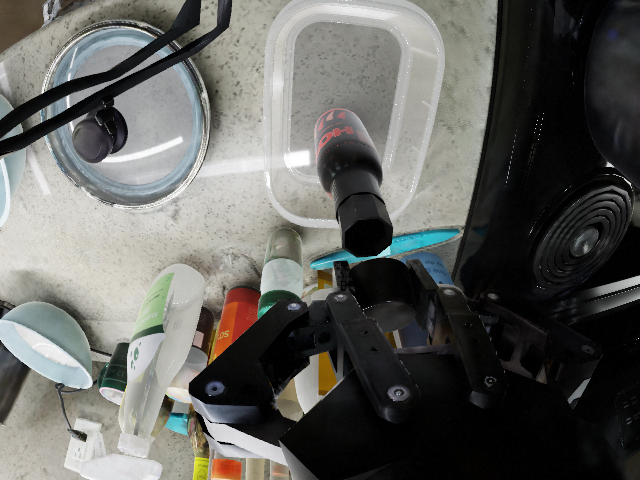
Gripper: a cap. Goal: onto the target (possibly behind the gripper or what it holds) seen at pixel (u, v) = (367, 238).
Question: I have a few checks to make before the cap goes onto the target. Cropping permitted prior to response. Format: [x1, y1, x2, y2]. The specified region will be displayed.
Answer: [310, 210, 470, 370]
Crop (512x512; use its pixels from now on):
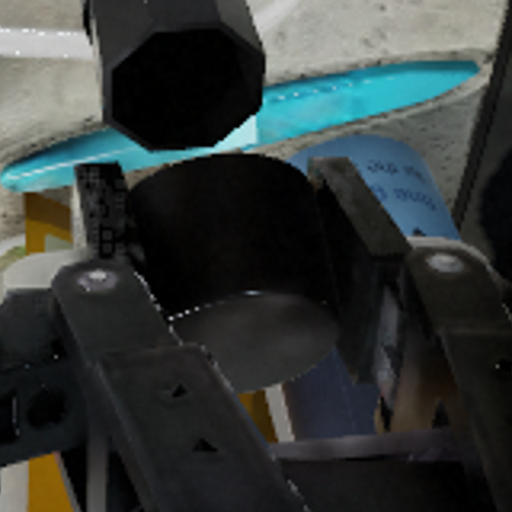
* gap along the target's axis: 0.0147 m
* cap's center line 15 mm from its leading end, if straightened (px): [228, 286]
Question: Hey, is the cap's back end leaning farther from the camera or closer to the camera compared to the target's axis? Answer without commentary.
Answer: farther
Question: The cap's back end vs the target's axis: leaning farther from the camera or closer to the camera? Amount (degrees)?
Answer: 7° farther
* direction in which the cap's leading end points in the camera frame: [-0.03, -0.73, 0.68]
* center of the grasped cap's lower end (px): [212, 216]
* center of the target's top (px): [184, 90]
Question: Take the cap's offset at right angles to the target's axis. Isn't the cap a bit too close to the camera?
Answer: No
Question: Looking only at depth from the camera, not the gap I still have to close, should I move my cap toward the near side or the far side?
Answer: Toward the near side.
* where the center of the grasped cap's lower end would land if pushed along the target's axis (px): [198, 156]
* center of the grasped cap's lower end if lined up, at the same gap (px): [199, 149]
